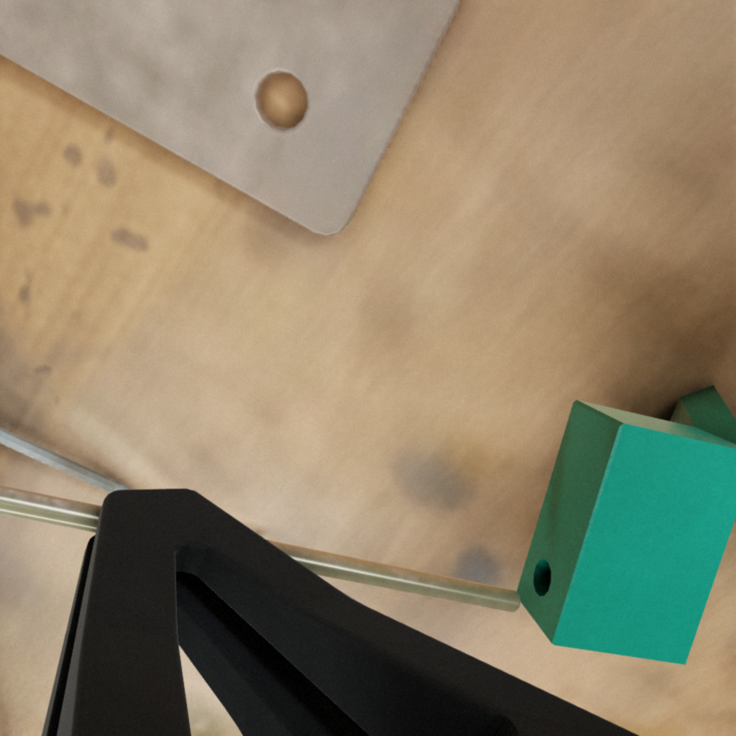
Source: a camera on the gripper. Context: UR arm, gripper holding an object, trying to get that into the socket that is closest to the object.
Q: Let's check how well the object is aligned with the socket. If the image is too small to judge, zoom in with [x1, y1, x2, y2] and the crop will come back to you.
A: [340, 410, 600, 670]
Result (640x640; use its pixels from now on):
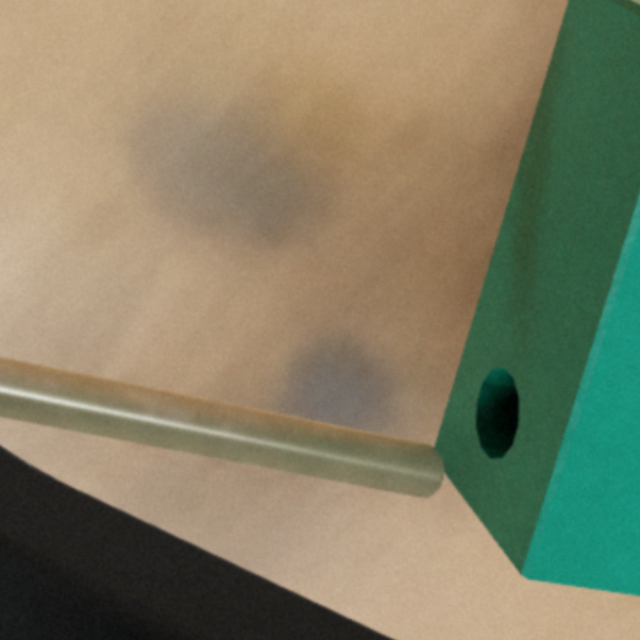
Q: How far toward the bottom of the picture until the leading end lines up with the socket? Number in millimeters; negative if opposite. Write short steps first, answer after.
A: Leading end at (431, 472), socket at (497, 413)
Gap along the axis ≈ 6.3 mm
Pushed straight in, it lands at (504, 484)
Its miss has a component of 68.9 px toward the bottom of the picture
Scale that way ≈ 13.17 px/mm
Offset = 68.9 / 13.17 = 5.2 mm
So: -5.2
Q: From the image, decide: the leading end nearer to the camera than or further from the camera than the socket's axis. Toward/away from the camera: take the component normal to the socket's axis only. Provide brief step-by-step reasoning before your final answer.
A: Leading end at (431, 472), socket at (497, 413)
Gap along the axis ≈ 6.3 mm
Pushed straight in, it lands at (504, 484)
Its miss has a component of 14.0 px nearer to the camera
Scale that way ≈ 6.26 px/mm
Offset = 14.0 / 6.26 = 2.2 mm
So: nearer
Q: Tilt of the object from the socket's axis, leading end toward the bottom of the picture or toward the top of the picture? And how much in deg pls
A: 2° down
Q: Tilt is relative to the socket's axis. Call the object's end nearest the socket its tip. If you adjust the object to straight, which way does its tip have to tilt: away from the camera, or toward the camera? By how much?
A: Toward the camera, 10 degrees
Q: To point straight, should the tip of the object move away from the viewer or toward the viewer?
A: toward
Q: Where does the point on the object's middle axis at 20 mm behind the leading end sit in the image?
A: (207, 427)
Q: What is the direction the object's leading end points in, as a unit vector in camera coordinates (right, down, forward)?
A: [0.89, 0.28, 0.35]
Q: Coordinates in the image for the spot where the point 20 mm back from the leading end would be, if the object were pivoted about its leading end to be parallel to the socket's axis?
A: (187, 432)
